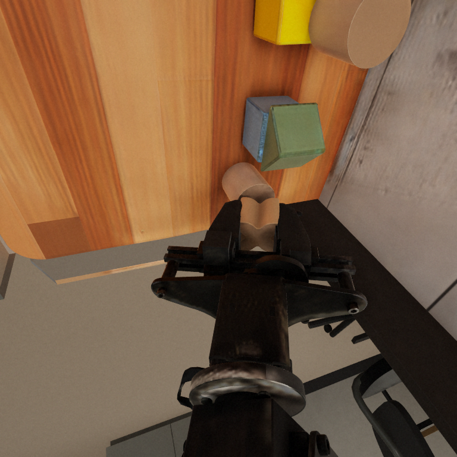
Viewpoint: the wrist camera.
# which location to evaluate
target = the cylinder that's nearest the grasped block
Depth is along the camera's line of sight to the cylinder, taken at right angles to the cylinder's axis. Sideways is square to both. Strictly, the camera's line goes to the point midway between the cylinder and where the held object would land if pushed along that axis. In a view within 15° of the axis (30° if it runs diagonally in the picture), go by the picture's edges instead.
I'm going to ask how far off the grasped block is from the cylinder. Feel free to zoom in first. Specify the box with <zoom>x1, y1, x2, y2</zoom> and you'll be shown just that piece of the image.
<zoom>190, 150, 290, 250</zoom>
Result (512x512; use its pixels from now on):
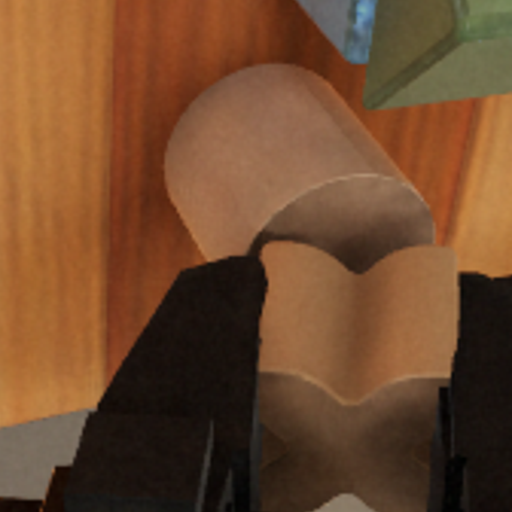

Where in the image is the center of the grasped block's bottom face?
[356, 319]

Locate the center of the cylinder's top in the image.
[337, 268]

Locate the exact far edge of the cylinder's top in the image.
[379, 330]

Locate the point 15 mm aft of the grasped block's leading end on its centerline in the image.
[352, 395]

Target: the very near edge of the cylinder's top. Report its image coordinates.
[290, 200]

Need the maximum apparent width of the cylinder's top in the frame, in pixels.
219 px

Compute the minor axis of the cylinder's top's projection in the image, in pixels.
155 px

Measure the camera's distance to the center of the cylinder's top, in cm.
19.2 cm

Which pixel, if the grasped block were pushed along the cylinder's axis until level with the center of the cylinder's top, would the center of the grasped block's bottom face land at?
[333, 284]

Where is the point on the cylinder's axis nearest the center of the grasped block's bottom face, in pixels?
[361, 302]

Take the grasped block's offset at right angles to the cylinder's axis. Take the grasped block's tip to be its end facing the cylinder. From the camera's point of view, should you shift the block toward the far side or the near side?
The near side

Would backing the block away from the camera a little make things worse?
Yes

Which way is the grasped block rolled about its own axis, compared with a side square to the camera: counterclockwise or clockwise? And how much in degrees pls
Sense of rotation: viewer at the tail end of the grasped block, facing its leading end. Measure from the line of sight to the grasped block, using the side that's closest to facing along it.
Counterclockwise, 2°

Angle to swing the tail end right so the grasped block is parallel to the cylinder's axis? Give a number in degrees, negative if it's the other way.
22

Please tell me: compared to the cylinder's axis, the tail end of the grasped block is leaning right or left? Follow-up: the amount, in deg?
Left, 22°

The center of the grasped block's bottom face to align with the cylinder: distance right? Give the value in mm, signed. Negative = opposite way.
1.6

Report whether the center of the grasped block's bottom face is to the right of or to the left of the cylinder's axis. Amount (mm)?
Left, 1.6 mm

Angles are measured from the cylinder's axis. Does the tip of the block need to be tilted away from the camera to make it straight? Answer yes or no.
no

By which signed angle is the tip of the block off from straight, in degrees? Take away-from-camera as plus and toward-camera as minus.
+14°

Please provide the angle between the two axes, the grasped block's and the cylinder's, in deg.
26°
